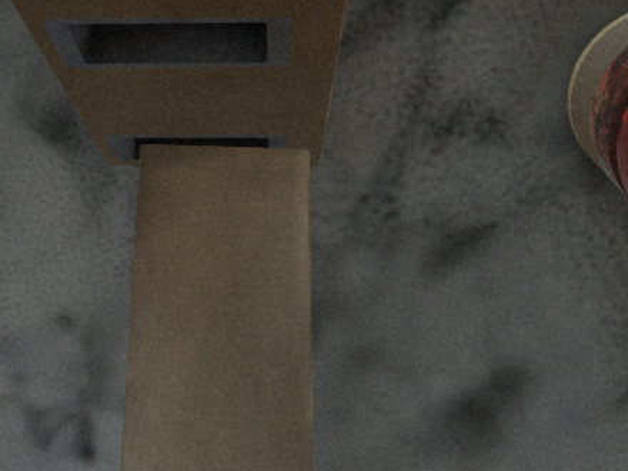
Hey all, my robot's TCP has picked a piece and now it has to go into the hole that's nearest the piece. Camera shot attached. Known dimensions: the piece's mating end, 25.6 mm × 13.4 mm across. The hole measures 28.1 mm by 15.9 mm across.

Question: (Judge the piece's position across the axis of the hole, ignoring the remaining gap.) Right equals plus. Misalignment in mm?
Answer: 8 mm

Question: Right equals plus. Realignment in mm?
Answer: -8 mm

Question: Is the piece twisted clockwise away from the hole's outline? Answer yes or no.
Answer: Yes

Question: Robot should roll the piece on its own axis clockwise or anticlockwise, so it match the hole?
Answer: anticlockwise

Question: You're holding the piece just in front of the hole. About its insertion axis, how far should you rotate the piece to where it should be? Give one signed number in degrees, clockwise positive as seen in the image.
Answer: -4.2°

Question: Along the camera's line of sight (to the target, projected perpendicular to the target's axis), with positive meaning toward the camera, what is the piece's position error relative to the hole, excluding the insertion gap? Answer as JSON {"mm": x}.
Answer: {"mm": -15}

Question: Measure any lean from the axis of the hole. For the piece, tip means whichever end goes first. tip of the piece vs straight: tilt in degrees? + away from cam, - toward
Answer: +8.3°
